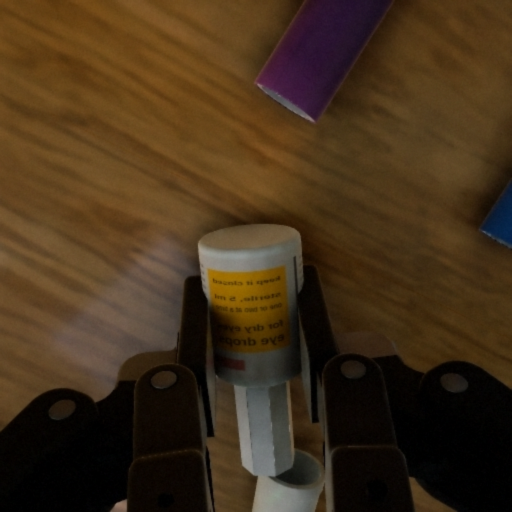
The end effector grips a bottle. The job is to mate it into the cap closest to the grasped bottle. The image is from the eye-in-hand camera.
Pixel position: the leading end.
[268, 459]
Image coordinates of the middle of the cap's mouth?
[293, 466]
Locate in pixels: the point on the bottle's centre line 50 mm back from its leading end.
[253, 291]
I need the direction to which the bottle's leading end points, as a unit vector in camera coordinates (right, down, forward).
[0.08, 0.95, 0.29]
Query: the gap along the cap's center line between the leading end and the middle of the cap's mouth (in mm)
4.5 mm
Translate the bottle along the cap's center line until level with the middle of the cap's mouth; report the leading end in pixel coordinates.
[265, 473]
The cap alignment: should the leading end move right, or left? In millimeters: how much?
Right, 7.1 mm
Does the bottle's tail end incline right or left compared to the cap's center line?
Left
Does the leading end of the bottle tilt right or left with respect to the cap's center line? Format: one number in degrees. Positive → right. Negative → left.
15
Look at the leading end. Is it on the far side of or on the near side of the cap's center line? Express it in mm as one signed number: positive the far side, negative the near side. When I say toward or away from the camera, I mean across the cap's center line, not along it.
-6.5
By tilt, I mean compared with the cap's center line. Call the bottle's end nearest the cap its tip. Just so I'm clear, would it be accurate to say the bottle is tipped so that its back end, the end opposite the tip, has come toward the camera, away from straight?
Yes
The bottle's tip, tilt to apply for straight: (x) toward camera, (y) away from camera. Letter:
x
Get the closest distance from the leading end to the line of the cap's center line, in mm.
9.7 mm
